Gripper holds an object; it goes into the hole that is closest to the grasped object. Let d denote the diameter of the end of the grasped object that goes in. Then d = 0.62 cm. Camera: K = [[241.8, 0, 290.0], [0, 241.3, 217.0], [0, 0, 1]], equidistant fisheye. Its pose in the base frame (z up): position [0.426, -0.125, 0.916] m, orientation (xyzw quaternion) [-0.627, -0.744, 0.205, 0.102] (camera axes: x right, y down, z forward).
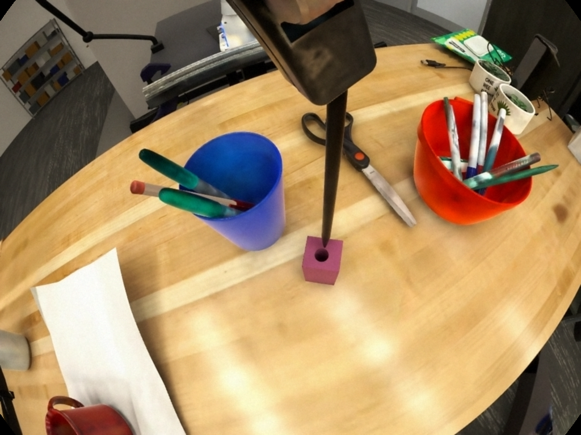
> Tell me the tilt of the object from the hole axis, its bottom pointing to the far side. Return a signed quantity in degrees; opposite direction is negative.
-1.4
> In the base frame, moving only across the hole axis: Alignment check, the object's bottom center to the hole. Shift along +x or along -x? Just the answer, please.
+x
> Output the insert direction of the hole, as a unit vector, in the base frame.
[0.00, 0.00, -1.00]
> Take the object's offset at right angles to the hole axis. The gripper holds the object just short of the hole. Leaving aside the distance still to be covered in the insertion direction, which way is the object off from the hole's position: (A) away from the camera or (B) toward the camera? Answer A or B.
A
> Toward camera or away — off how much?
6 mm away from the camera.
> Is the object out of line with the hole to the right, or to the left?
right
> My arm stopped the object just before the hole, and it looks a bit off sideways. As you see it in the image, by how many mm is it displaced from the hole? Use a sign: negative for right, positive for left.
-2 mm
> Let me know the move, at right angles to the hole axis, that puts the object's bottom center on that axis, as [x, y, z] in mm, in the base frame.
[6.5, -1.3, 0.0]
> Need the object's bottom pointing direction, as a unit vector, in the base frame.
[0.02, -0.01, -1.00]
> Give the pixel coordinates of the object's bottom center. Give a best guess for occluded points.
(324, 246)
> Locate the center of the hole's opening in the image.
(321, 255)
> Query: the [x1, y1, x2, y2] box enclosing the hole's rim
[314, 248, 328, 261]
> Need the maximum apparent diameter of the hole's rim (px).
14
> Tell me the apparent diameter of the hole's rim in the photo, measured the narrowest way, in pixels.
13
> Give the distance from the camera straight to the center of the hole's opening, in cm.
17.8 cm
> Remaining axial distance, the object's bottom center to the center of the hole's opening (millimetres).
Hard to tell from this far: probably 0 to 15 mm. A closer look would settle it.
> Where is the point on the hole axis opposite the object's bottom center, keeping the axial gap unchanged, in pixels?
(321, 254)
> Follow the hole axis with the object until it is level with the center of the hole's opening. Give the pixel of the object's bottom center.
(324, 247)
